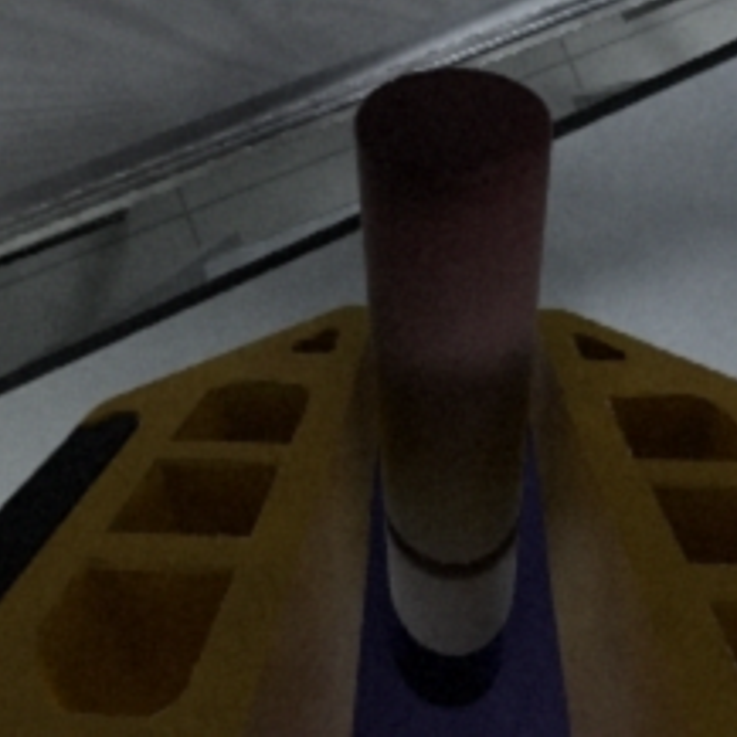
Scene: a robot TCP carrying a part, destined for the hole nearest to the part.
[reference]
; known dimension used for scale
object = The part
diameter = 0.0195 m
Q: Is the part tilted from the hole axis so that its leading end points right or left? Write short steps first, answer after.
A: Leading end at (451, 580)
50 mm back along its center line: (451, 369)
If it were straight, that would be at (484, 363)
The difference has a component of 31.2 px left
At about 8.13 px/mm, that's 31.2 / 8.13 = 3.8 mm
Its back end leans asin(3.8 / 50) = 4° that way, so its leading end points right
Final answer: Right
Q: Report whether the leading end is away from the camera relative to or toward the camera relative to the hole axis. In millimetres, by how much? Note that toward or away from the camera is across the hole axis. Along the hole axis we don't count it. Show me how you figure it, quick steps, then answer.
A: Leading end at (451, 580), hole at (446, 631)
Gap along the axis ≈ 20.5 mm
Pushed straight in, it lands at (441, 644)
Its miss has a component of 14.5 px toward the camera
Scale that way ≈ 6.91 px/mm
Offset = 14.5 / 6.91 = 2.1 mm
Final answer: Toward, 2.1 mm
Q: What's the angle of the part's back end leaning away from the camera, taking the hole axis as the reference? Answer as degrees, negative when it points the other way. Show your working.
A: Leading end at (451, 580)
50 mm back along its center line: (451, 369)
If it were straight, that would be at (484, 363)
The difference has a component of 13.0 px toward the camera
At about 6.73 px/mm, that's 13.0 / 6.73 = 1.9 mm
Its back end leans asin(1.9 / 50) = 2° that way, so its leading end points away from the camera
Final answer: -2
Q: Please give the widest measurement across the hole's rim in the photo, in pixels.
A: 143 px
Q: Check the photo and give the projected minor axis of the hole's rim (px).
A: 114 px
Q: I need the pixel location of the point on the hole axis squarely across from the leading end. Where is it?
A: (456, 566)
